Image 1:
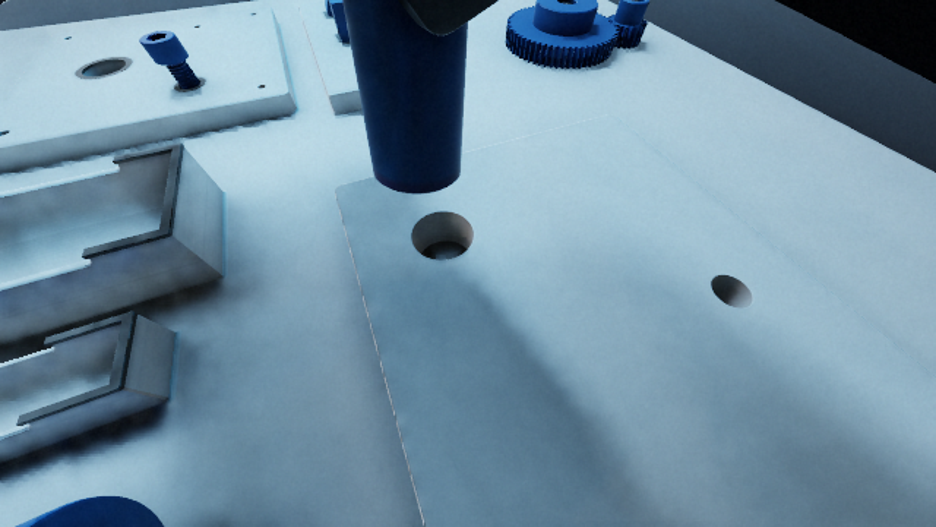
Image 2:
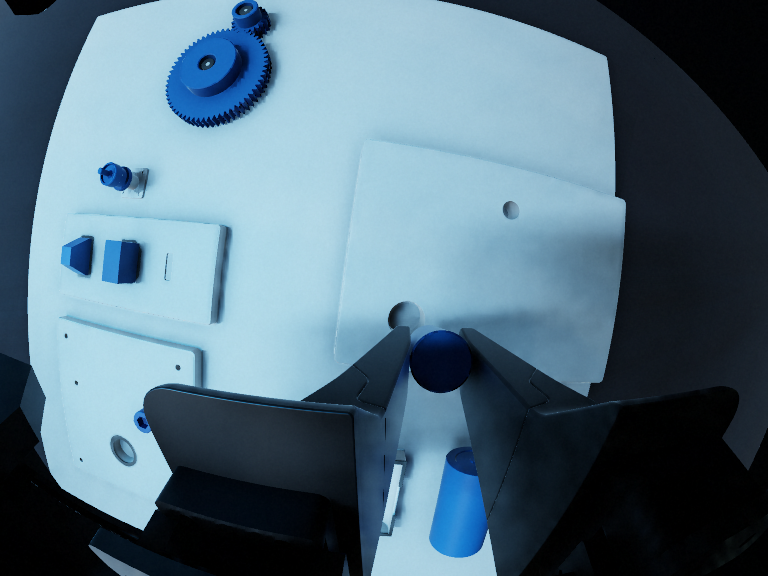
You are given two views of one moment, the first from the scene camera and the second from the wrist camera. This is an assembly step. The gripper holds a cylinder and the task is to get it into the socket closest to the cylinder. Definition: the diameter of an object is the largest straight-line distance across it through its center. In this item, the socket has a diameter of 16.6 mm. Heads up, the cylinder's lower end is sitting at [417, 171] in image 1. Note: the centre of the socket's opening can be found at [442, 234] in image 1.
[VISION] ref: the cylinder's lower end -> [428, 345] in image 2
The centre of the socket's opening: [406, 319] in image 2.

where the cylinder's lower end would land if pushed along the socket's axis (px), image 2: [417, 332]
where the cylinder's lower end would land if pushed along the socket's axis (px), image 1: [431, 256]

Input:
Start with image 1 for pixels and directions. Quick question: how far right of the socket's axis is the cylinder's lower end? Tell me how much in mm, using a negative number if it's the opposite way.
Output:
-3.7

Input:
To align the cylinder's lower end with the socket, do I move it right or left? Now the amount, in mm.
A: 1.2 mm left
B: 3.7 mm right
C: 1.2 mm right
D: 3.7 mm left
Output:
B

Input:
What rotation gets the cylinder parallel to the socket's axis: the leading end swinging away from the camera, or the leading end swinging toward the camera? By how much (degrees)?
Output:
away, 9 deg
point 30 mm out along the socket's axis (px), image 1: [433, 134]
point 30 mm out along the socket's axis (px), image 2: [416, 331]
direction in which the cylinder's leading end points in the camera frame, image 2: [0.06, 0.08, 1.00]

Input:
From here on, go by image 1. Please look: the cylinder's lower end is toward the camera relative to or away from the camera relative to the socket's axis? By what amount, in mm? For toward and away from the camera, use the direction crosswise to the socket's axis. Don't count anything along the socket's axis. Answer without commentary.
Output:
toward, 7.0 mm
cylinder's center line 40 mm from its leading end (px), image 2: [438, 357]
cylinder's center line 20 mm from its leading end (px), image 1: [409, 38]

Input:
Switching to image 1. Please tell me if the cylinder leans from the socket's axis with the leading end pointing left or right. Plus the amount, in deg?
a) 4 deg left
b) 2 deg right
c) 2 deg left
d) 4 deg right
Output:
a

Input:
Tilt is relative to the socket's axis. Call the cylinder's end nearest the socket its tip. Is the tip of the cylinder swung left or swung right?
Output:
It's swung left.

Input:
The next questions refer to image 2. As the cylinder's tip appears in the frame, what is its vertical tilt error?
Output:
Tip tilted down

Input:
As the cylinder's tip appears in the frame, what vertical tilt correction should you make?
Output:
Tip tilted up

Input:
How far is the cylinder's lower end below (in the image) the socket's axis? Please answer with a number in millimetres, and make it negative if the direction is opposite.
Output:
+6.1

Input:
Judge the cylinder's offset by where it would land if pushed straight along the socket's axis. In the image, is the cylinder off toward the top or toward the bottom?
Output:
Bottom
